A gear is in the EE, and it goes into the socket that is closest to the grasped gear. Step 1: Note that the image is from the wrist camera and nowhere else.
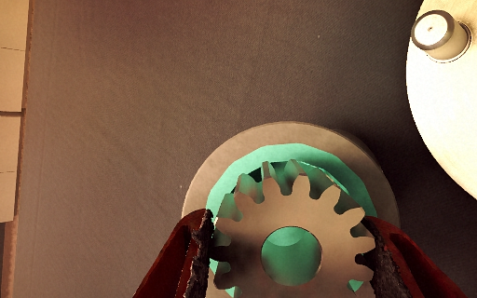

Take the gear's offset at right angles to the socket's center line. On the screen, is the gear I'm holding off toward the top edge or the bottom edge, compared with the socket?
top

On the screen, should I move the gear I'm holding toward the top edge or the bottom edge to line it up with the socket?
bottom

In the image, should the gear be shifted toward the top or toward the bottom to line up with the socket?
Toward the bottom

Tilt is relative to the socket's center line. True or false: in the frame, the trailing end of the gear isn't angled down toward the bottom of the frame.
False

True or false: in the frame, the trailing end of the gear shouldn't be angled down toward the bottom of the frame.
True

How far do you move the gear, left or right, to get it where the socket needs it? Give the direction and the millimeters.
2.3 mm right
